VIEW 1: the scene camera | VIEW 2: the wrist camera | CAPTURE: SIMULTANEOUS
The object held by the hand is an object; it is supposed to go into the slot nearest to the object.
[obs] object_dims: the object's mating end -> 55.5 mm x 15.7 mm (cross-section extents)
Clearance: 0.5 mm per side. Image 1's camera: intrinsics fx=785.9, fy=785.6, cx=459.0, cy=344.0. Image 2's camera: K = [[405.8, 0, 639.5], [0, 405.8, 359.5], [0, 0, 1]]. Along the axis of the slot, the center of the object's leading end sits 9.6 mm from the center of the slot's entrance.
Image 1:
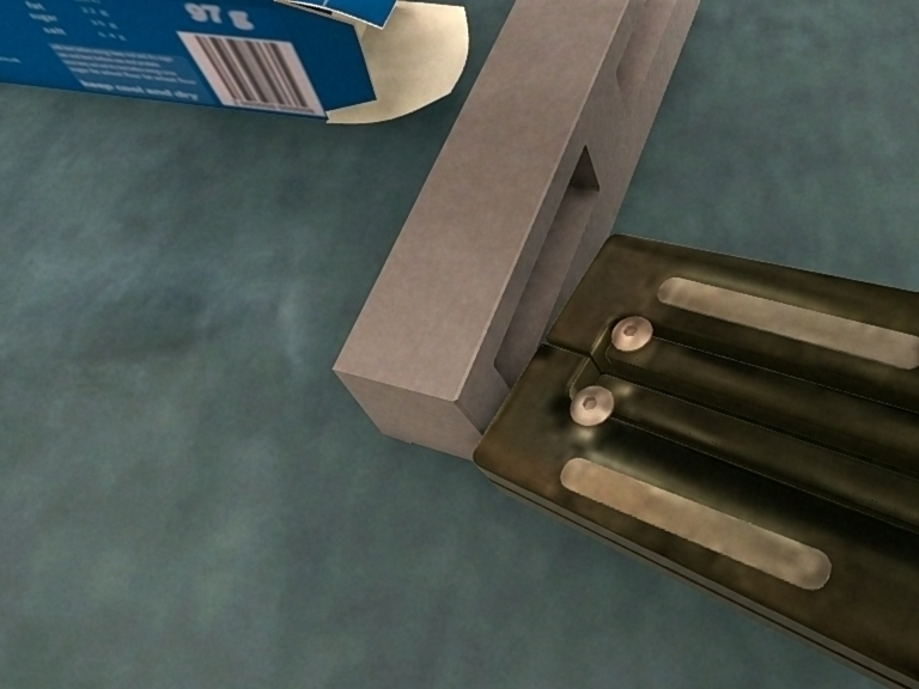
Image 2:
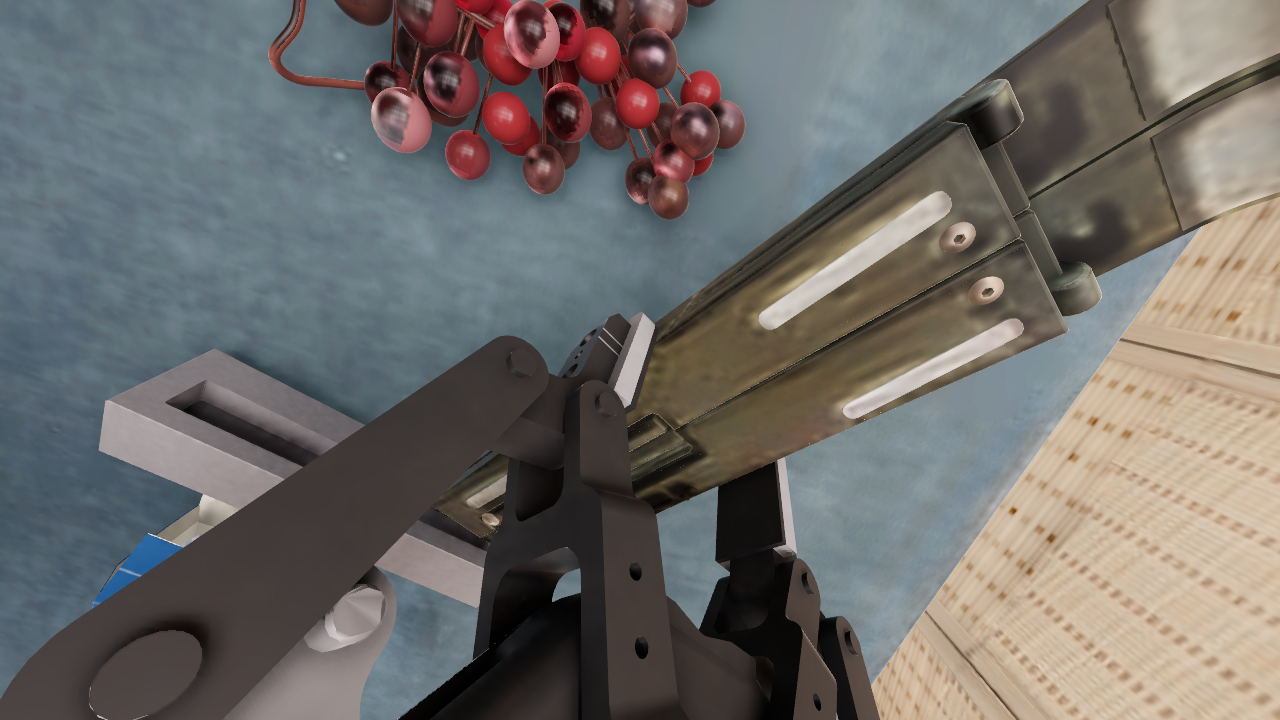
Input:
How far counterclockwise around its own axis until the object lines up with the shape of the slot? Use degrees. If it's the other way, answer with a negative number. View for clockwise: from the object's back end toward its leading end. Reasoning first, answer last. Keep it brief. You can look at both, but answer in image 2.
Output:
Across its leading end, its midline runs from [439, 489] to [535, 554]
Matched to the slot, that would run from [437, 491] to [535, 552]
So it's rolled about 2° clockwise
Answer: 2

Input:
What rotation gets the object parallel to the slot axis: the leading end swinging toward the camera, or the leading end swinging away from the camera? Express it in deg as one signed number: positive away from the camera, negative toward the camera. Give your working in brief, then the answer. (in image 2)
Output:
Leading end at [489, 523]
50 mm back along its center line: [557, 484]
If it were straight, that would be at [545, 459]
The difference has a component of 10.9 px toward the camera
At about 1.78 px/mm, that's 10.9 / 1.78 = 6.1 mm
Its back end leans asin(6.1 / 50) = 7° that way, so its leading end points away from the camera
Answer: -7

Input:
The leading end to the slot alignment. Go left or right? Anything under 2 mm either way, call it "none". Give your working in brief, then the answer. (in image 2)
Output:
Leading end at [489, 523], slot at [439, 510]
Gap along the axis ≈ 9.6 mm
Pushed straight in, it lands at [479, 534]
Its miss has a component of 46.9 px right
Scale that way ≈ 2.17 px/mm
Offset = 46.9 / 2.17 = 21.6 mm
Answer: left

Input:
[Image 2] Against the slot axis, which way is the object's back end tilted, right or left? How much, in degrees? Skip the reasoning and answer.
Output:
right, 11°

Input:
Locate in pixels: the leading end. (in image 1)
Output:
[555, 359]

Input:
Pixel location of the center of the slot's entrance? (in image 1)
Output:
[551, 268]

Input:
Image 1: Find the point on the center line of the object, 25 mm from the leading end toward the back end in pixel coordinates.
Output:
[666, 396]

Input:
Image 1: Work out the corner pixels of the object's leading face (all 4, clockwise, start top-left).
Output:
[609, 229], [632, 275], [500, 493], [465, 459]

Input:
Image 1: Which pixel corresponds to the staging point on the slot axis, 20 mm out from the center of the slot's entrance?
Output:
[640, 283]

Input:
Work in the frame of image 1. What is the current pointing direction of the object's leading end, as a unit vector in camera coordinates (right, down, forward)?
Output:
[-0.72, -0.26, 0.65]

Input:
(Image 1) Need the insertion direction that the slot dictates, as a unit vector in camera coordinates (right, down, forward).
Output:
[-0.86, -0.19, 0.48]

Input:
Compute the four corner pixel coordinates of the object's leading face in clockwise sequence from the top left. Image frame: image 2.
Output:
[448, 475], [541, 540], [528, 570], [428, 504]

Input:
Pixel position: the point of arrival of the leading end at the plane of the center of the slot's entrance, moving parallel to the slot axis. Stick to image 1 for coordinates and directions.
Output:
[513, 350]

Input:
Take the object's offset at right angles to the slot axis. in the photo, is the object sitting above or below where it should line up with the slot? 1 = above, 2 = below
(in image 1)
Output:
2

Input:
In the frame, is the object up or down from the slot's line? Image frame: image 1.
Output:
It's down from the line in the frame.
